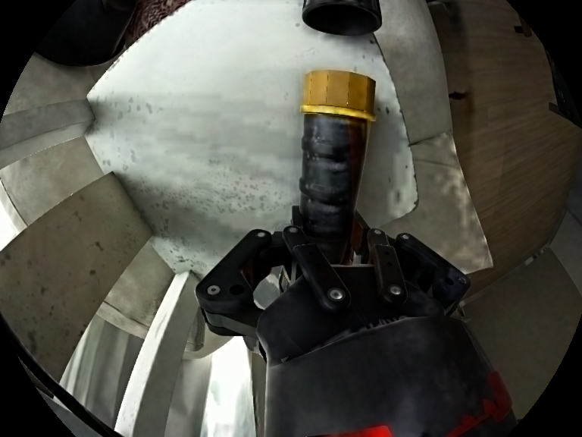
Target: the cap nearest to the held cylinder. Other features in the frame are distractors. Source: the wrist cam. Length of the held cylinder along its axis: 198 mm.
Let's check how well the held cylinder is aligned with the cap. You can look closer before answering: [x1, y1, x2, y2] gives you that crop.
[180, 0, 540, 360]
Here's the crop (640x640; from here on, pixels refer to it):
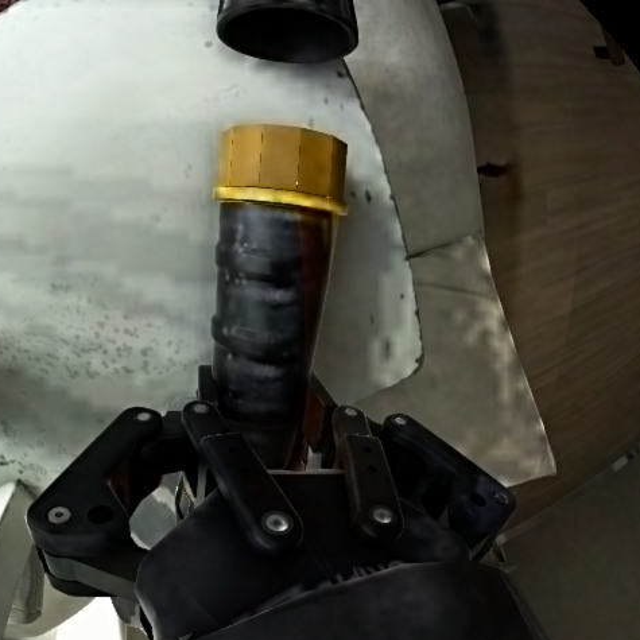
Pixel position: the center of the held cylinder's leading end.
[285, 139]
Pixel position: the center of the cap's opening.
[287, 38]
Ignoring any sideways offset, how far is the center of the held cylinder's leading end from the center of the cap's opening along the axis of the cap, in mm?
42.7 mm
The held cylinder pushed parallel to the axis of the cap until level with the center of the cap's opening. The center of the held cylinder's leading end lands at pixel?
[288, 41]
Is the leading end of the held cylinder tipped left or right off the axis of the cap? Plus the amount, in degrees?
right, 1°
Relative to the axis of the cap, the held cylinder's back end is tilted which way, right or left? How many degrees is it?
left, 1°
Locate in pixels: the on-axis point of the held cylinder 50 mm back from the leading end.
[274, 267]
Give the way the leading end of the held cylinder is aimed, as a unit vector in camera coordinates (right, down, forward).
[0.05, -0.89, -0.46]
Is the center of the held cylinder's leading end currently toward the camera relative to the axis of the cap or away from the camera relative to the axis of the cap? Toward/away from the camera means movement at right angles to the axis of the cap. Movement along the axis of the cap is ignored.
away
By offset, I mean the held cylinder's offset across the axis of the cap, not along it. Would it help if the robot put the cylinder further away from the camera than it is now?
No
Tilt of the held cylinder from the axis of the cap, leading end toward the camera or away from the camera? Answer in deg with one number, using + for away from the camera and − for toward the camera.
-1
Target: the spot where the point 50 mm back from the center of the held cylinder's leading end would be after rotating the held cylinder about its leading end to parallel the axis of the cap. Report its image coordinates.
[275, 267]
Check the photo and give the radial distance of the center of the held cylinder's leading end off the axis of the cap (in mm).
3.2 mm
